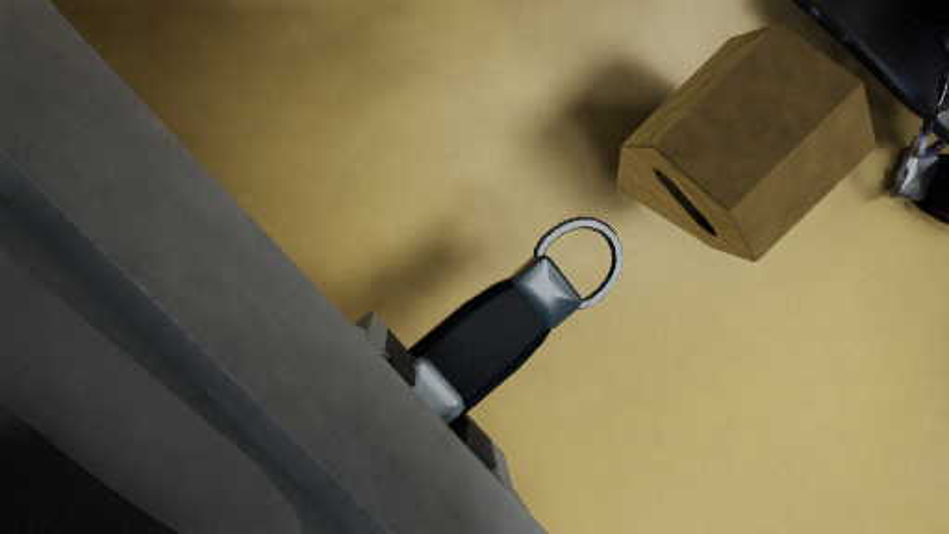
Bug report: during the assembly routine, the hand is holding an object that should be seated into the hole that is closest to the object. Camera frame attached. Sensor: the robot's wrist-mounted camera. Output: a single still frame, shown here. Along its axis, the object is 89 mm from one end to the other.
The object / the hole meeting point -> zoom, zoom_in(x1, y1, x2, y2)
zoom_in(350, 0, 840, 490)
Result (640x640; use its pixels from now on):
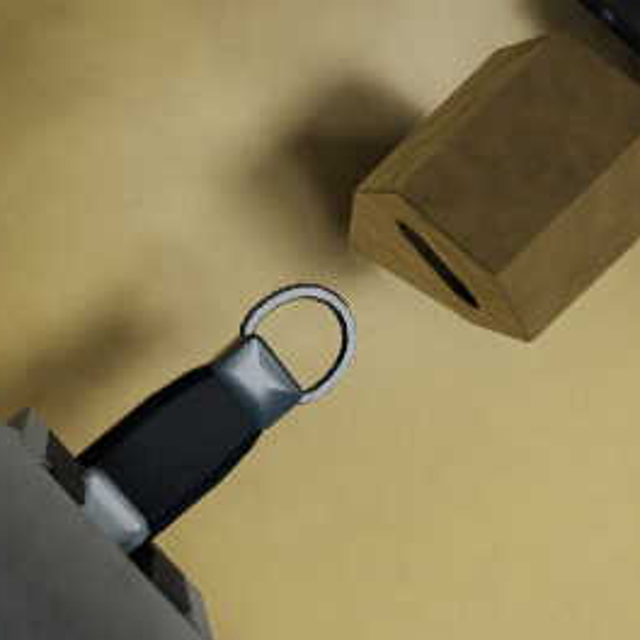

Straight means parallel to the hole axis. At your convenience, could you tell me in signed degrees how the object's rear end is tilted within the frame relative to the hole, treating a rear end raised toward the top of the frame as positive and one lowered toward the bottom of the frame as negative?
+4°

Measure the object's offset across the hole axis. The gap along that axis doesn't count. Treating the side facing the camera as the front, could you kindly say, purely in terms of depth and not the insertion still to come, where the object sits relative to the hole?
In front of it

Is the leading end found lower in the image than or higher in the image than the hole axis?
Higher

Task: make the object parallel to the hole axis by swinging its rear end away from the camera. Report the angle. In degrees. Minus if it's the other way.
7

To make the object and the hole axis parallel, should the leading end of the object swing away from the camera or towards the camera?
Towards
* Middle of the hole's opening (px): (437, 264)
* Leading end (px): (346, 303)
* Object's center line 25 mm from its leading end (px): (238, 393)
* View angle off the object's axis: 76 degrees
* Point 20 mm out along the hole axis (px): (356, 343)

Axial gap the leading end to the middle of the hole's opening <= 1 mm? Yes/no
No
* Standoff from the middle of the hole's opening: 16.5 mm
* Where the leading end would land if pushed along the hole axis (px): (414, 237)
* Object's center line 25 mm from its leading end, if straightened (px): (245, 402)
